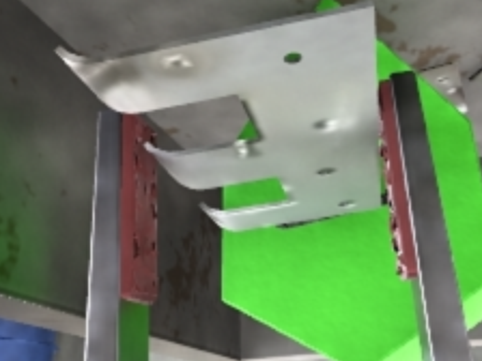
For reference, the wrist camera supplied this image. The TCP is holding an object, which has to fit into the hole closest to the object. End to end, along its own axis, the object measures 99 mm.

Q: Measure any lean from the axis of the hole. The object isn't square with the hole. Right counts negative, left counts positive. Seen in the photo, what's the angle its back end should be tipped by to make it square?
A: 7.6°
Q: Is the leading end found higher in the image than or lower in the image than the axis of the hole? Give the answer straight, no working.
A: lower
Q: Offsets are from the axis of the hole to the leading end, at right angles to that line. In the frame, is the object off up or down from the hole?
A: down
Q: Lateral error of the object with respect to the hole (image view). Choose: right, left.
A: Left
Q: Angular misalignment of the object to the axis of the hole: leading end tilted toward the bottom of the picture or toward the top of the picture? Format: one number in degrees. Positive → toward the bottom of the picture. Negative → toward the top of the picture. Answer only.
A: -1.9
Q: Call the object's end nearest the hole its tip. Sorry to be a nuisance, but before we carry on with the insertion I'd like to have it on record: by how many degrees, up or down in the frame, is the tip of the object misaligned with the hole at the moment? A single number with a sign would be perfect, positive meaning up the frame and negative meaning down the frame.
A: +1.9°
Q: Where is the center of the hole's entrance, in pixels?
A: (345, 210)
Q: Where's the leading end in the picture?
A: (296, 219)
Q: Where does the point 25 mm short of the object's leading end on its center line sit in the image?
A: (283, 192)
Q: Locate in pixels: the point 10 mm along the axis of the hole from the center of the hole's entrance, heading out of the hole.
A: (339, 200)
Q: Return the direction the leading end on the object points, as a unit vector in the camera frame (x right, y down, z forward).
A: [0.19, 0.42, 0.89]
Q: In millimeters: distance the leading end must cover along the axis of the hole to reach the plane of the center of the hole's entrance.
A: 25.0 mm
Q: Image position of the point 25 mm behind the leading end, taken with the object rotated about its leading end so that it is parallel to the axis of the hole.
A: (271, 190)
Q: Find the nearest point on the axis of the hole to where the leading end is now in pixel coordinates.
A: (329, 184)
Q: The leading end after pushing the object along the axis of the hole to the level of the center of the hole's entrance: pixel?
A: (316, 241)
